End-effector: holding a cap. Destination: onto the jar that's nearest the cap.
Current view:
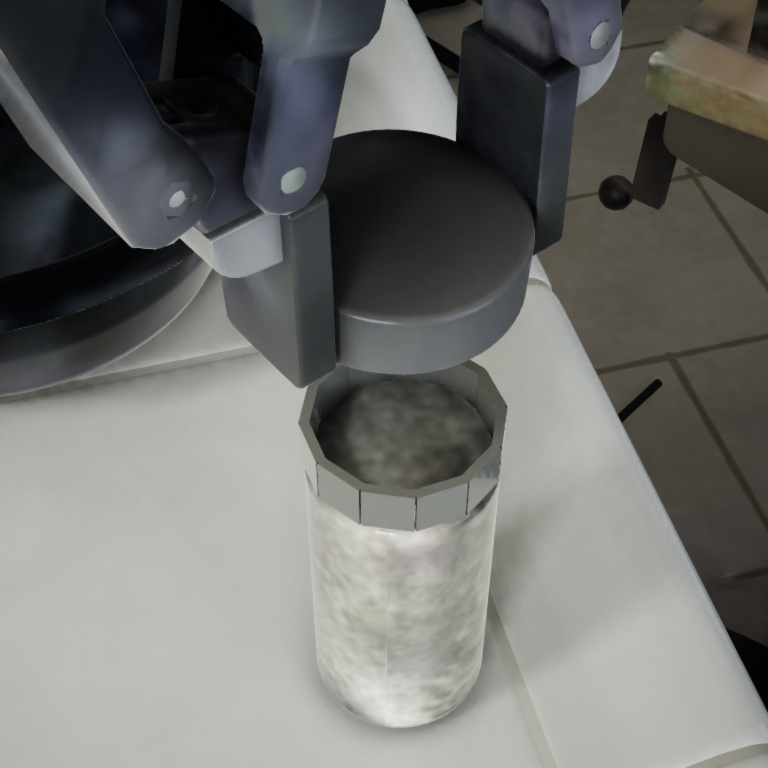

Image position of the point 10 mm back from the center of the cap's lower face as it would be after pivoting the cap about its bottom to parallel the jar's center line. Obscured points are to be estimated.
(394, 228)
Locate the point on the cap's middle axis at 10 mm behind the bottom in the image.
(397, 231)
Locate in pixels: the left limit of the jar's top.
(298, 413)
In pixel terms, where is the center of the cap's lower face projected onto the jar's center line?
(405, 275)
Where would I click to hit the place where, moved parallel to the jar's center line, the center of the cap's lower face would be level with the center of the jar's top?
(393, 411)
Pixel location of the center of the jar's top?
(403, 413)
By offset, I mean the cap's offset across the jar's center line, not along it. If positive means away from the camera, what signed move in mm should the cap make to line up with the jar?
-0.6 mm
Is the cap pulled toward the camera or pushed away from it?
pushed
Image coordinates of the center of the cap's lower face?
(394, 272)
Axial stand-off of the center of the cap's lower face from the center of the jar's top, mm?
36.0 mm
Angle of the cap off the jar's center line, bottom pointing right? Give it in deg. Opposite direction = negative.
-3
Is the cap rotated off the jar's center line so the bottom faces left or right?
Left
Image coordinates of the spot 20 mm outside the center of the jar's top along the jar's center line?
(404, 340)
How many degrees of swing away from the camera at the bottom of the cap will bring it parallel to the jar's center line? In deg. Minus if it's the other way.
-3
